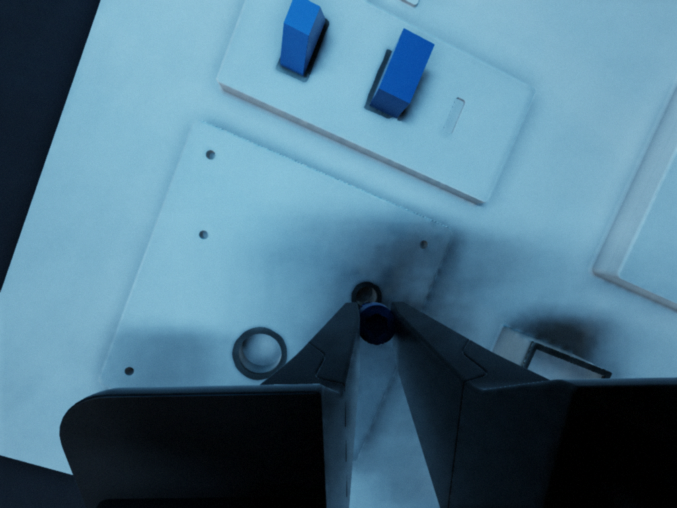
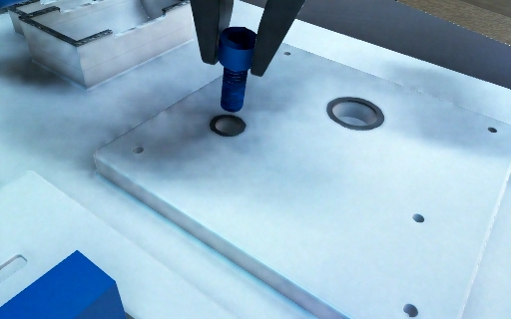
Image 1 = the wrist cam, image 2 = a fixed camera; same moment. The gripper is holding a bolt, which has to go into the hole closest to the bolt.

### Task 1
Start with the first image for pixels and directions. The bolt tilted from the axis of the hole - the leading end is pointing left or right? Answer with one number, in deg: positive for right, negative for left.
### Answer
6
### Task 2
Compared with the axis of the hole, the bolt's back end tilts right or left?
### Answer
left
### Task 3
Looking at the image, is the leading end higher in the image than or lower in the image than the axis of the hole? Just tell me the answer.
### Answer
lower
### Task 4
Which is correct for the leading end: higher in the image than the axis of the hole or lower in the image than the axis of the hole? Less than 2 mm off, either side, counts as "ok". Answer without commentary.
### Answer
lower
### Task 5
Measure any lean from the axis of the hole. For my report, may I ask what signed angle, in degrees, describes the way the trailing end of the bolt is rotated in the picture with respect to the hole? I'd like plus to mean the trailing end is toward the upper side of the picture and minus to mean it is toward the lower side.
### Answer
+8°
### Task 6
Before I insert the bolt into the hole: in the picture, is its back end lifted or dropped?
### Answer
Lifted
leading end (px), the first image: (369, 311)
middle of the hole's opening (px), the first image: (366, 297)
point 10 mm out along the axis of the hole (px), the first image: (371, 303)
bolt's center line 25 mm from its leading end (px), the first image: (375, 323)
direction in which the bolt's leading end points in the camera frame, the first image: [0.01, 0.04, 1.00]
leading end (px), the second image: (231, 105)
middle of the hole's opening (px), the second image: (227, 125)
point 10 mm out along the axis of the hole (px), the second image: (228, 101)
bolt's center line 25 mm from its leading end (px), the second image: (238, 45)
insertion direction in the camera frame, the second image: [-0.06, 0.75, 0.66]
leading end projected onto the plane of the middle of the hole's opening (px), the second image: (231, 117)
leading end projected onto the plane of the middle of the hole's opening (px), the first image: (366, 308)
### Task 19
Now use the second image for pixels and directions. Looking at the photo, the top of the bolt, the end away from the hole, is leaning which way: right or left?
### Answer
right
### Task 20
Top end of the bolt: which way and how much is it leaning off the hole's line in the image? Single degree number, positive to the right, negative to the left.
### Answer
4°
